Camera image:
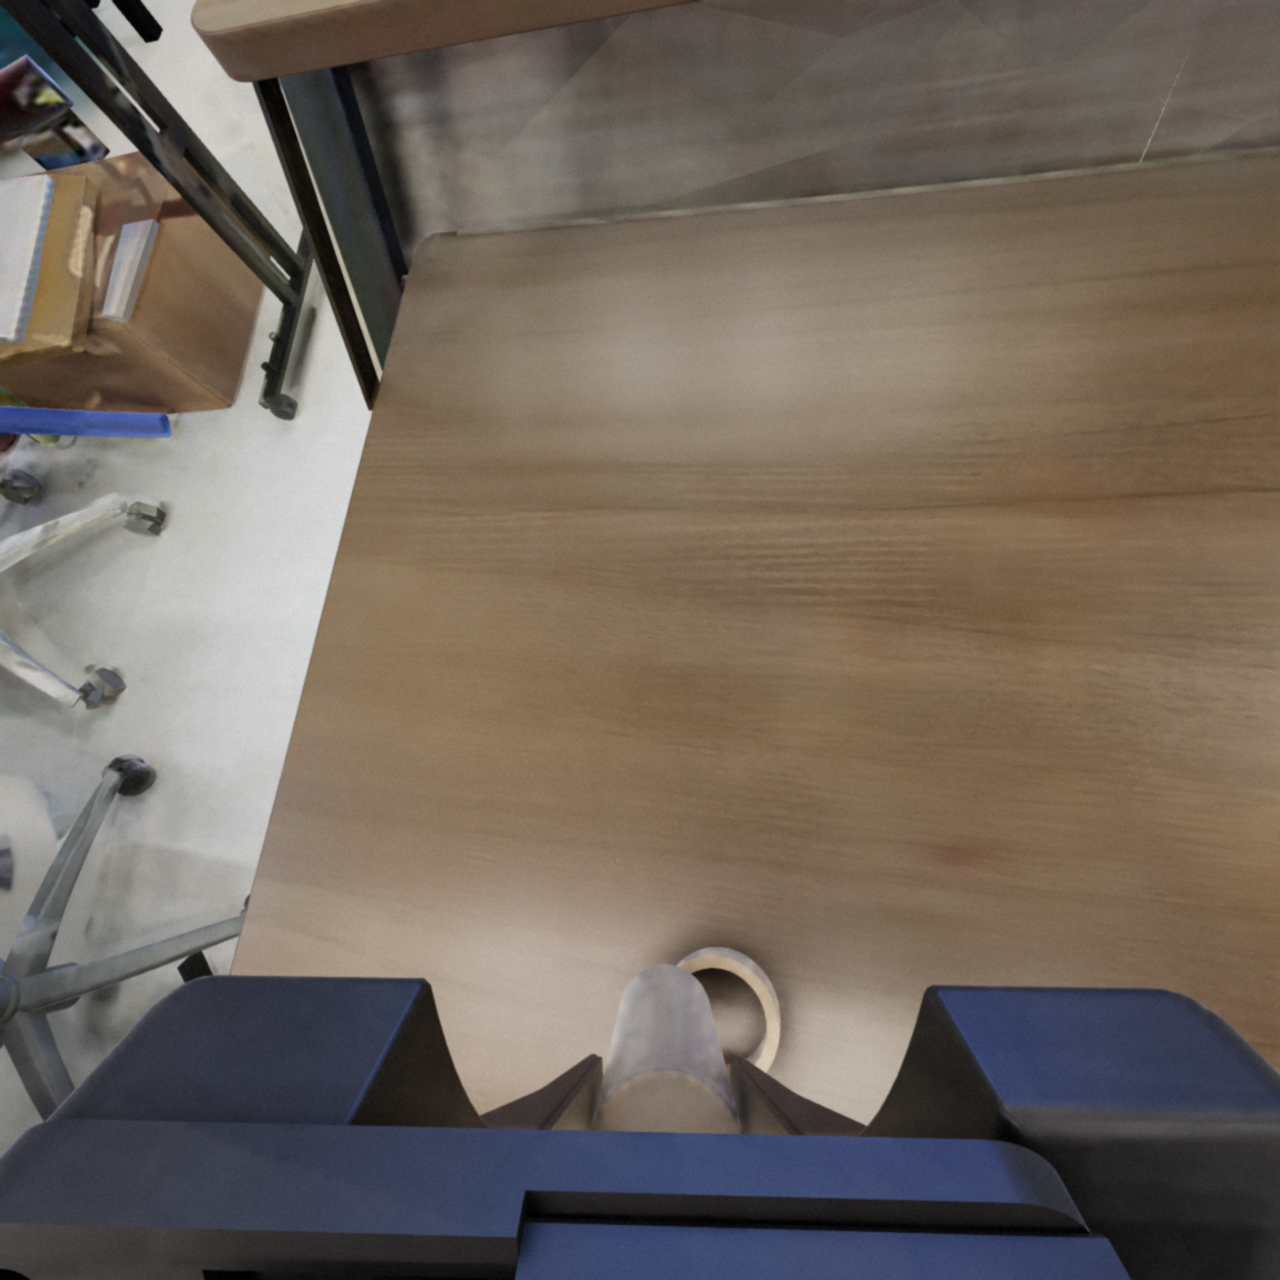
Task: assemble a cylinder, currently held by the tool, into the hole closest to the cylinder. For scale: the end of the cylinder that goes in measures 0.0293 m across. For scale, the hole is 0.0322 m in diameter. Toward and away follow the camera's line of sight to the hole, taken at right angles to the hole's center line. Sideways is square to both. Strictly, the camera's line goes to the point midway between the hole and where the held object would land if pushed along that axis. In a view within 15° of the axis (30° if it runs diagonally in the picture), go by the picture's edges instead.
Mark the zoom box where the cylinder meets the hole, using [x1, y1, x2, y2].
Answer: [510, 850, 900, 1240]
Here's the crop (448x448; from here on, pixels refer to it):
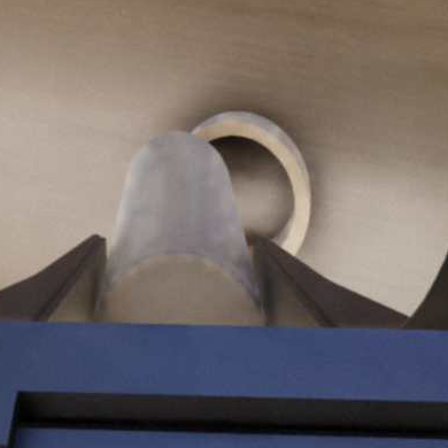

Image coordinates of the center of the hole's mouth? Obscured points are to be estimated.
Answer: (236, 199)

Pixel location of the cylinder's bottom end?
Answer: (178, 188)

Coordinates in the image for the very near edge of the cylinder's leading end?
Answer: (201, 136)

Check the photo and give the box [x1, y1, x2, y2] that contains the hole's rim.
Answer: [180, 135, 295, 264]

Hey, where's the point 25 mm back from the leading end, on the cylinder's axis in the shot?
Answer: (178, 220)

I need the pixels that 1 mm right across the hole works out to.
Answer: 3.8

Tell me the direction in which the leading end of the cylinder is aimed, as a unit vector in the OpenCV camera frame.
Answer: [0.03, 0.27, 0.96]

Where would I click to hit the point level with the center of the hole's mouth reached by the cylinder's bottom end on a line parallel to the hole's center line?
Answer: (184, 179)

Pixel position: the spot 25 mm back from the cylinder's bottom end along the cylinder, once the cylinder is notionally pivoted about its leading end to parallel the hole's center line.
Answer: (160, 218)

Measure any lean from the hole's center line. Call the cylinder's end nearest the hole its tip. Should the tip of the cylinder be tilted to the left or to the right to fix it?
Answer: The tip should be tilted to the right.

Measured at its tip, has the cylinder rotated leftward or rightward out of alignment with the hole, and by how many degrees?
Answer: Leftward, 9.3°

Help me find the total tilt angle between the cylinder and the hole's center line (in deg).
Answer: 10.4
